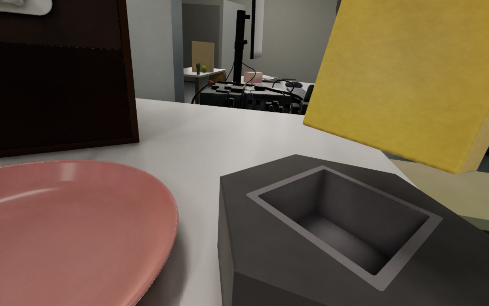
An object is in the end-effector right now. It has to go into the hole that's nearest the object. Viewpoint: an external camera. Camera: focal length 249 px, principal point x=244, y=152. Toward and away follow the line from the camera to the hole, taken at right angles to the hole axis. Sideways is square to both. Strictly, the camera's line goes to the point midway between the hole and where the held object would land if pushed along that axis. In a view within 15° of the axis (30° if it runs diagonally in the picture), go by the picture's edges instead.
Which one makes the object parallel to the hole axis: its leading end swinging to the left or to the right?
Right
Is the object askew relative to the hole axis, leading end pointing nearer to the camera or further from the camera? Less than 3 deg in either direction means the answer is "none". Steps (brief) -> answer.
If it were straight, the object would be seen about 74° from end-on
It's seen about 87° from end-on
Its tail end leans 87 - 74 = 13° further from the camera, so its leading end points nearer to the camera
Answer: Nearer
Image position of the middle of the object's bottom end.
x=387, y=148
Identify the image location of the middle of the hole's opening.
x=341, y=205
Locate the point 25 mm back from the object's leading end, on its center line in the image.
x=409, y=94
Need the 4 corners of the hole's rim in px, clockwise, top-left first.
x=256, y=195, x=324, y=168, x=430, y=216, x=374, y=276
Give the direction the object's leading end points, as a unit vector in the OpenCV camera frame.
[-0.26, 0.94, 0.23]
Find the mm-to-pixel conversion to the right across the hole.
2.0
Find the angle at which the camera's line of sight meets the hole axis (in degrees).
60 deg
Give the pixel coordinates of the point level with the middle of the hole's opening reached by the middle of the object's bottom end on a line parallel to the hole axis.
x=367, y=212
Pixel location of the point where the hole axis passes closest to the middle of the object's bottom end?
x=357, y=143
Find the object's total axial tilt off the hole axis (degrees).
14 deg
